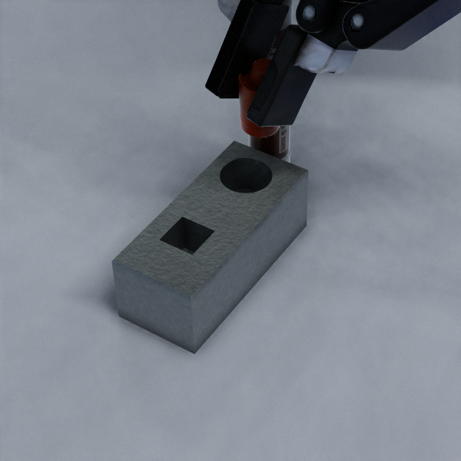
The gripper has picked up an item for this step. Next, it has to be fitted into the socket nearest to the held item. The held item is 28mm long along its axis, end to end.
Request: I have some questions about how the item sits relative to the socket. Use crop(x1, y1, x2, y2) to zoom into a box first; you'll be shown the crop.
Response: crop(150, 0, 350, 200)
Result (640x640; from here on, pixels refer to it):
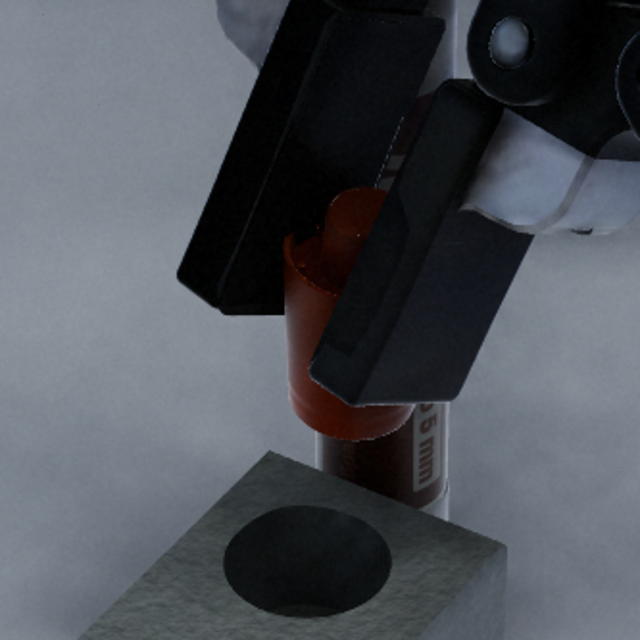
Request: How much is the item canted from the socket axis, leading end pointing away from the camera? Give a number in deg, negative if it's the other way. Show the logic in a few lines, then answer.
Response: If it were straight, the item would be seen about 52° from end-on
It's seen about 47° from end-on
Its top leans 52 - 47 = 5° closer to the camera, so its leading end points farther from the camera
So: 5
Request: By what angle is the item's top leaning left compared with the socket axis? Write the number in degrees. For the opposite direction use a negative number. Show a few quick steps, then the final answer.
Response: Leading end at (351, 397)
20 mm back along its center line: (362, 267)
If it were straight, that would be at (351, 258)
The difference has a component of 11.0 px right
At about 8.84 px/mm, that's 11.0 / 8.84 = 1.2 mm
Its top leans asin(1.2 / 20) = 3° that way, so its leading end points left
So: -3
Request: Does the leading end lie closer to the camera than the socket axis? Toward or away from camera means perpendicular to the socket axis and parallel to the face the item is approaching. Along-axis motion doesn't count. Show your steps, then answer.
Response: Leading end at (351, 397), socket at (306, 560)
Gap along the axis ≈ 26.8 mm
Pushed straight in, it lands at (352, 570)
Its miss has a component of 10.6 px closer to the camera
Scale that way ≈ 5.36 px/mm
Offset = 10.6 / 5.36 = 2.0 mm
So: Yes
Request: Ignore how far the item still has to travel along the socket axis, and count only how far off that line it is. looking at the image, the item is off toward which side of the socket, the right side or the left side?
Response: the right side
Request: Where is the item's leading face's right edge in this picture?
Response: (416, 400)
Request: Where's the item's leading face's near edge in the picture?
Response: (352, 442)
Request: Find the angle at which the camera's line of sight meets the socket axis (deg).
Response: 49°
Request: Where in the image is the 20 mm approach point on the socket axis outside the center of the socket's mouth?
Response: (305, 433)
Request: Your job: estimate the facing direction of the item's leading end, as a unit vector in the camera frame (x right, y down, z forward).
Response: [-0.04, 0.67, 0.74]
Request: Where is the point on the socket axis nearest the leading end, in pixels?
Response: (304, 387)
